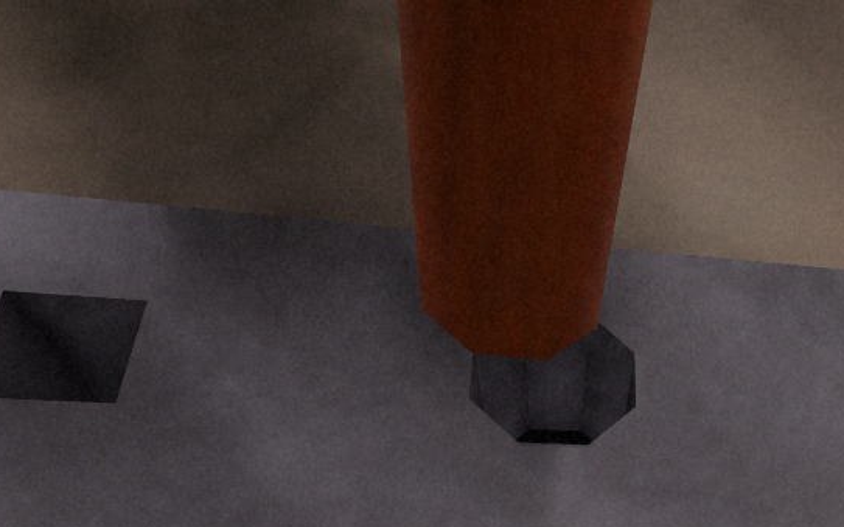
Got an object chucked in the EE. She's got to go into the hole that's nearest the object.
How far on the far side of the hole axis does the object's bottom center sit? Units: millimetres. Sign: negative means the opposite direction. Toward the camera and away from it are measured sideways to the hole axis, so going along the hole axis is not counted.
-2.8
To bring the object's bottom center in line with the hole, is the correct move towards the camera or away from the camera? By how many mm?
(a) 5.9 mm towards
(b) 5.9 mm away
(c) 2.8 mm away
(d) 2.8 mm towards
c
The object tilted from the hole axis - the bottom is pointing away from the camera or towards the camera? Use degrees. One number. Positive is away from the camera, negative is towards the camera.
-5.0
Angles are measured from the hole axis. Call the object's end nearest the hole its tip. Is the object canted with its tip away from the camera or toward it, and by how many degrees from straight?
Tip toward the camera, 5.0°
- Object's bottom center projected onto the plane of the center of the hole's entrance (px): (519, 395)
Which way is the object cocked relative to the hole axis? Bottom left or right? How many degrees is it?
Left, 4.1 degrees
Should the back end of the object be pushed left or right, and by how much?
Left, 4.1°
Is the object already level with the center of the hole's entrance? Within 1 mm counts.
No
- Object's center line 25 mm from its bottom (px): (526, 24)
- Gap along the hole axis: 16.5 mm
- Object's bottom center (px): (513, 296)
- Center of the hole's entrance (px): (555, 374)
